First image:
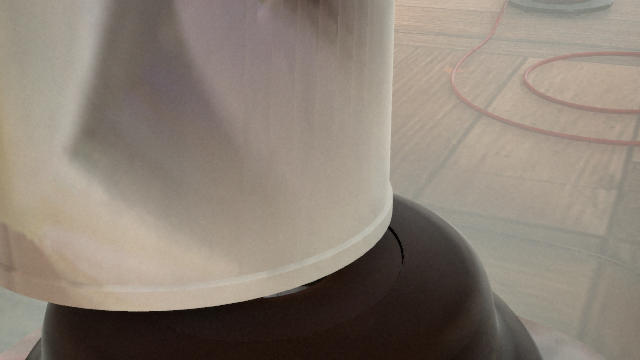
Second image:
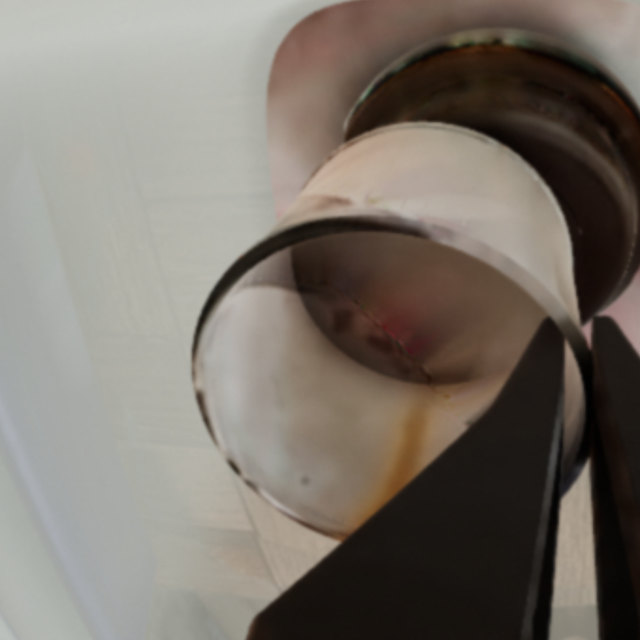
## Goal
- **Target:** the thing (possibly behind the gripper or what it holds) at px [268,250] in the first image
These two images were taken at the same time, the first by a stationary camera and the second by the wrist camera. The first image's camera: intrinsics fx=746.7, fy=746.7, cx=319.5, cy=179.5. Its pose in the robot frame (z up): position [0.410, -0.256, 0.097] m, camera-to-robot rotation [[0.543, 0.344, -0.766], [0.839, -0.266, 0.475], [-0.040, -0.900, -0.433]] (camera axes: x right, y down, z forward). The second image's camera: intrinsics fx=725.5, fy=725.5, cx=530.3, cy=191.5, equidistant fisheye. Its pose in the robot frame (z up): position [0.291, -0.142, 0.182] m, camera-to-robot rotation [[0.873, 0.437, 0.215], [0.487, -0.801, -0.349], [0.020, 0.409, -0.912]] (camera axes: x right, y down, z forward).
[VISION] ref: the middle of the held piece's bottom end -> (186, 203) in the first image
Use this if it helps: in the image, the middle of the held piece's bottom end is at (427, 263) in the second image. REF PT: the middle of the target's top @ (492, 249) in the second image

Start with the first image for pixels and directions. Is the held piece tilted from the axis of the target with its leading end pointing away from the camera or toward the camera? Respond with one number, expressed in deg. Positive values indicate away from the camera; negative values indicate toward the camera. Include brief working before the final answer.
Leading end at (186, 203)
20 mm back along its center line: (177, 75)
If it were straight, that would be at (170, 78)
The difference has a component of 3.0 px away from the camera
At about 2.09 px/mm, that's 3.0 / 2.09 = 1.4 mm
Its back end leans asin(1.4 / 20) = 4° that way, so its leading end points toward the camera
=> -4
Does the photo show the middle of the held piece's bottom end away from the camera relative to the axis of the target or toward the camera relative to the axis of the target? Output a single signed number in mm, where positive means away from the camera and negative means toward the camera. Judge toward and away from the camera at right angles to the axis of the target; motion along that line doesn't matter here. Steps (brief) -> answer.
The first image: leading end at (186, 203), target at (268, 250)
The second image: leading end at (427, 263), target at (492, 249)
Let g be the gap along the axis, d the offset away from the first image's camera, and s the offset to the right in the first image
s ≈ -11.5 mm
In the first image it looks 8.4 mm out along the axis: 0.86 g + 0.51 d + 0.03 s = 8.4
In the second image it looks 3.8 mm out along the axis: 0.48 g - 0.66 d - 0.58 s = 3.8
Solving: g = 5.3 mm, d = 8.2 mm
=> +8.2
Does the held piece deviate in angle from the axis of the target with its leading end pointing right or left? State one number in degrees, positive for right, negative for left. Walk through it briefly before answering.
Leading end at (186, 203)
20 mm back along its center line: (177, 75)
If it were straight, that would be at (170, 78)
The difference has a component of 7.1 px right
At about 7.09 px/mm, that's 7.1 / 7.09 = 1.0 mm
Its back end leans asin(1.0 / 20) = 3° that way, so its leading end points left
=> -3
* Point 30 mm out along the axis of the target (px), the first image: (252, 55)
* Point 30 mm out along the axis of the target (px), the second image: (488, 326)
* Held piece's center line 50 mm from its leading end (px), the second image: (392, 395)
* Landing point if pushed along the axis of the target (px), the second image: (429, 251)
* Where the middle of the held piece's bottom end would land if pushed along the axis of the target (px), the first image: (190, 233)
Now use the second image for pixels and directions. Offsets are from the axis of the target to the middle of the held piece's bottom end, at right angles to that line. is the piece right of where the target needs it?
no
